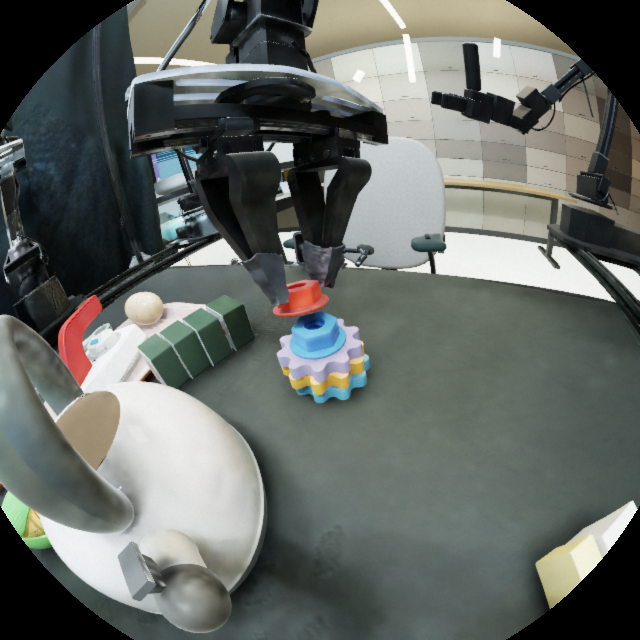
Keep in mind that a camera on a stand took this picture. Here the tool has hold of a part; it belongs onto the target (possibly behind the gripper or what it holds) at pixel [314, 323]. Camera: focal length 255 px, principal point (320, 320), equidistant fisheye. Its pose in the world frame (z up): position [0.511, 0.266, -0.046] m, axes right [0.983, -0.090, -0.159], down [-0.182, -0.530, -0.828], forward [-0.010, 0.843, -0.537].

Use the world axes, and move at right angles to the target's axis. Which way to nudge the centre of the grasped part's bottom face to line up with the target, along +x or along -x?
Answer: +x

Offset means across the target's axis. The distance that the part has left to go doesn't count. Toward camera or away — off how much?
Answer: 13 mm away from the camera.

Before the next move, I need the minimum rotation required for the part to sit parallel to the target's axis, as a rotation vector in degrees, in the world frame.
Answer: [12, 2, 0]

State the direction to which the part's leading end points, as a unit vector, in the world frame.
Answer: [0.03, -0.21, -0.98]

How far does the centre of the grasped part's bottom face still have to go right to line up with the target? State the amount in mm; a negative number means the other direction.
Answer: 5

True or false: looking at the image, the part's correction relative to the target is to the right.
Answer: True

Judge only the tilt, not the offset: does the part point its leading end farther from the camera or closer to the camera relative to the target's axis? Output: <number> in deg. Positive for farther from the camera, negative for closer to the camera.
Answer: -12
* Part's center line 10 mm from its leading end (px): (297, 290)
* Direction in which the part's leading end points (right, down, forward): [0.20, 0.91, 0.35]
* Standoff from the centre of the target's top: 6 mm
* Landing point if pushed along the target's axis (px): (302, 314)
